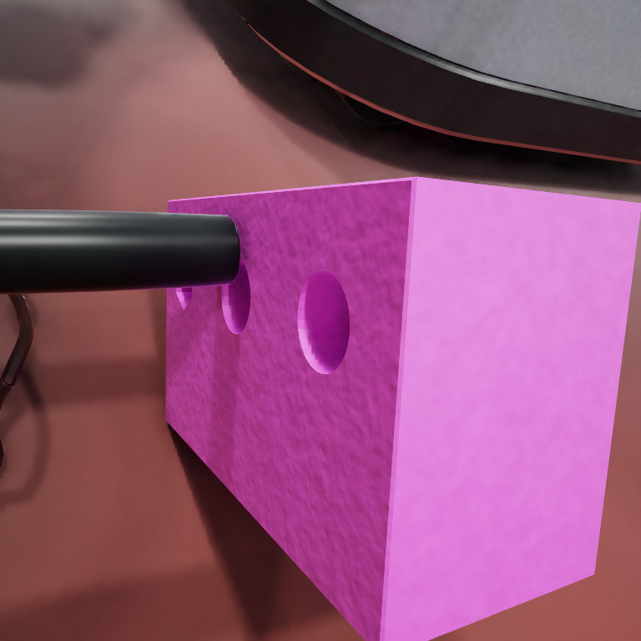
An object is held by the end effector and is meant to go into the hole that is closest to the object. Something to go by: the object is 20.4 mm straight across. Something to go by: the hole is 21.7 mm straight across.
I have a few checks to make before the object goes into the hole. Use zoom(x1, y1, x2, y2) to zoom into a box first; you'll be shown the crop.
zoom(0, 70, 340, 410)
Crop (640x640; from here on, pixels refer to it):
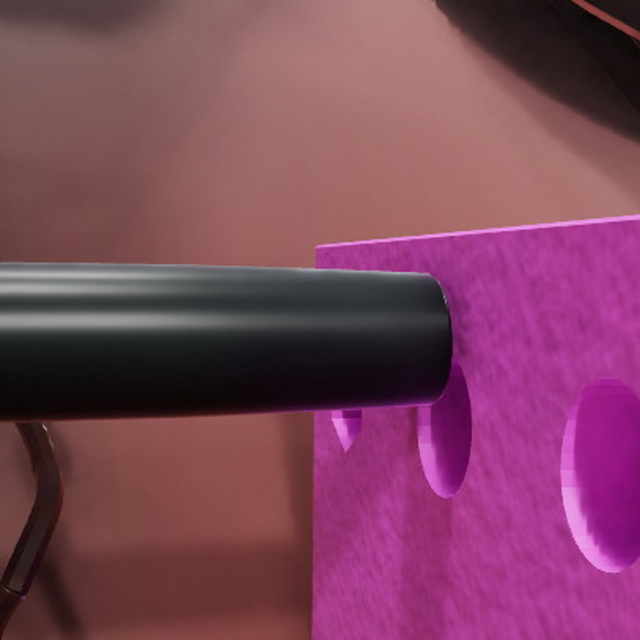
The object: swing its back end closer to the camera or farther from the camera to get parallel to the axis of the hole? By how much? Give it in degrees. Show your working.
If it were straight, the object would be seen about 69° from end-on
It's seen about 71° from end-on
Its back end leans 71 - 69 = 2° farther from the camera, so its leading end points closer to the camera
Final answer: Closer, 2°
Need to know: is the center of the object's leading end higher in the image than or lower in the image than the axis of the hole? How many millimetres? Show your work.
Leading end at (432, 339), hole at (443, 424)
Gap along the axis ≈ 0.7 mm
Pushed straight in, it lands at (436, 339)
Its miss has a component of 85.2 px up in the image
Scale that way ≈ 6.71 px/mm
Offset = 85.2 / 6.71 = 12.7 mm
Final answer: Higher, 12.7 mm
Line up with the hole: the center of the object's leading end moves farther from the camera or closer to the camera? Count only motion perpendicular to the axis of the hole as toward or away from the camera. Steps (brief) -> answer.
Leading end at (432, 339), hole at (443, 424)
Gap along the axis ≈ 0.7 mm
Pushed straight in, it lands at (436, 339)
Its miss has a component of 6.4 px farther from the camera
Scale that way ≈ 2.48 px/mm
Offset = 6.4 / 2.48 = 2.6 mm
Final answer: Closer
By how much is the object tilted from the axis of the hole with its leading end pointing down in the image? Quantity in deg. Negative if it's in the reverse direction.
-2
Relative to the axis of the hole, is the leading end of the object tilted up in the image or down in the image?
Up
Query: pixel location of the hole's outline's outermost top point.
(442, 351)
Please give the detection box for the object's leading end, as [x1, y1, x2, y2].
[412, 273, 454, 405]
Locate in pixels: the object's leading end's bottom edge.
(434, 405)
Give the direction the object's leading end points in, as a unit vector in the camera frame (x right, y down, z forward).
[0.89, -0.06, 0.46]
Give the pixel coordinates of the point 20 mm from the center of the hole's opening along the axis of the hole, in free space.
(308, 426)
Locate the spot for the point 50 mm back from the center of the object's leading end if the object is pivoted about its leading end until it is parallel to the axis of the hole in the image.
(59, 328)
